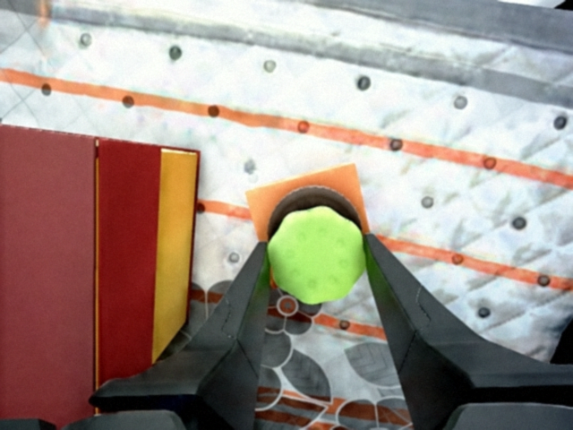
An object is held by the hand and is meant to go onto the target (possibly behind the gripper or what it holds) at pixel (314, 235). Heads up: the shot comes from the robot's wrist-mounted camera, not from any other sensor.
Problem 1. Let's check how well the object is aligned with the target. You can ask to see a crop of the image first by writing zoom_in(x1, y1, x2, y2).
zoom_in(230, 140, 440, 350)
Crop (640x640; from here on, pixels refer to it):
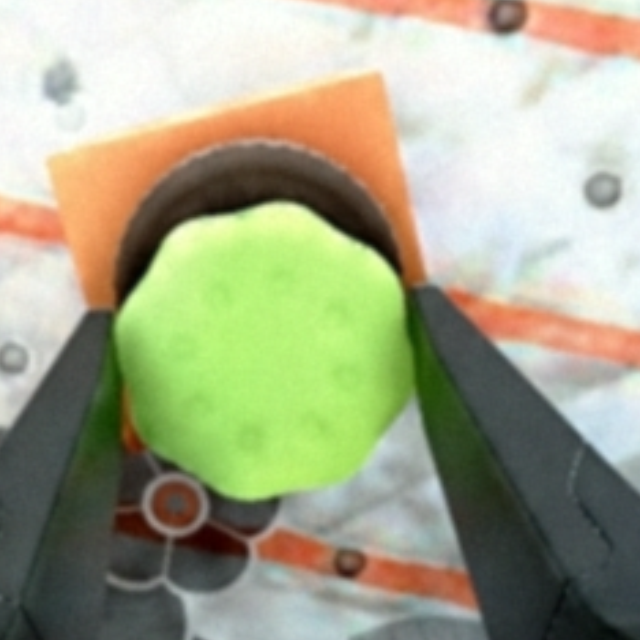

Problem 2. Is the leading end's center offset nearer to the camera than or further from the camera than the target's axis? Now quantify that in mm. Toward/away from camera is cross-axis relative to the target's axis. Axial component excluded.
8 mm further

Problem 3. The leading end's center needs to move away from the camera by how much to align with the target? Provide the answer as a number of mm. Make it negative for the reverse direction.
-8

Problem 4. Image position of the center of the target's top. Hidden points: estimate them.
[257, 291]

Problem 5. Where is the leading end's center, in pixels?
[262, 343]

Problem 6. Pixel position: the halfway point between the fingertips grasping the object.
[247, 319]

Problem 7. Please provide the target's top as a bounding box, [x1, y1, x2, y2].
[115, 148, 402, 424]

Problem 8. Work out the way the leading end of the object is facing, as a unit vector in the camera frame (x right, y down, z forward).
[0.08, -0.16, 0.98]

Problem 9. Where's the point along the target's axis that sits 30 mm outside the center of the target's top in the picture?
[263, 352]

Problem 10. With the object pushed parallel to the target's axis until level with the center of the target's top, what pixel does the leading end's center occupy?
[262, 339]
